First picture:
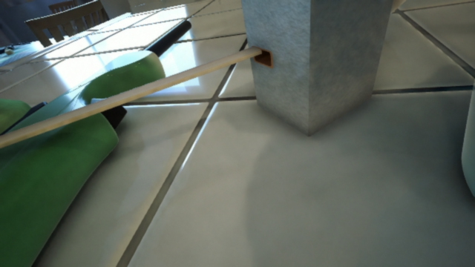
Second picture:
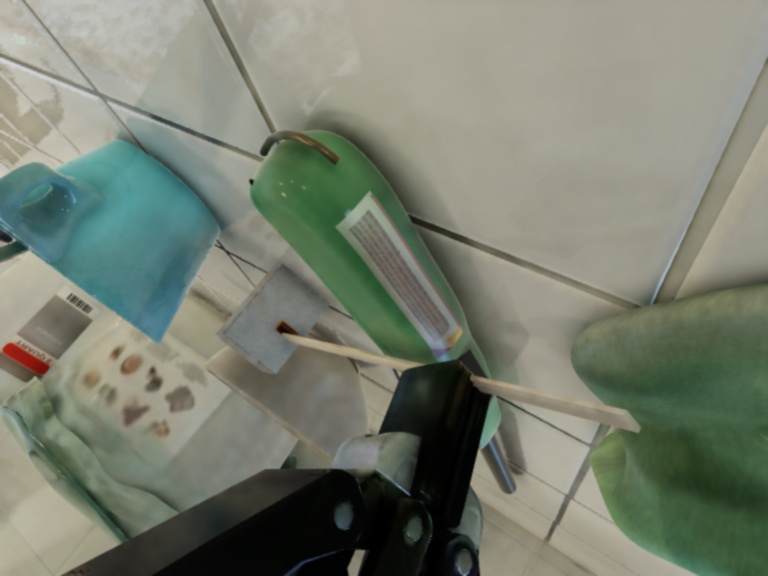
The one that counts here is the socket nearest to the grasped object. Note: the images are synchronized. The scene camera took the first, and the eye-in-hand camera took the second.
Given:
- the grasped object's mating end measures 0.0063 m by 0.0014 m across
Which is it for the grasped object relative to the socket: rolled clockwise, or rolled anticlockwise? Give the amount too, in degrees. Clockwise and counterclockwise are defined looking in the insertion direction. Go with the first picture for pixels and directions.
0 deg

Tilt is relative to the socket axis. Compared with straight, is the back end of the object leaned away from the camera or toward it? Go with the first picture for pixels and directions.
Away from the camera

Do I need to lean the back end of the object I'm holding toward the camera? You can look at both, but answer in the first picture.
Yes.

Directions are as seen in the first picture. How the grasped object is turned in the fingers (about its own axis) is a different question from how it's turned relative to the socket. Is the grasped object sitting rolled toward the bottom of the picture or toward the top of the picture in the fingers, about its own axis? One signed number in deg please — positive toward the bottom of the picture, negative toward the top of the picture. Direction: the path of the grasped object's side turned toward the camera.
1
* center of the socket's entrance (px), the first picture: [262, 56]
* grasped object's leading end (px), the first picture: [257, 49]
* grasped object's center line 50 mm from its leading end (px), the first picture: [120, 98]
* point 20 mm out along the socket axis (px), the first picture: [215, 77]
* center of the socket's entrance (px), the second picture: [287, 331]
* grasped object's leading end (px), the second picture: [286, 337]
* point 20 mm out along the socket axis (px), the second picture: [297, 330]
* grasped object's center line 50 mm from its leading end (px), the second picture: [332, 348]
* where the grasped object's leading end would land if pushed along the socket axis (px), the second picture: [286, 337]
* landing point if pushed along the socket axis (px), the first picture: [258, 49]
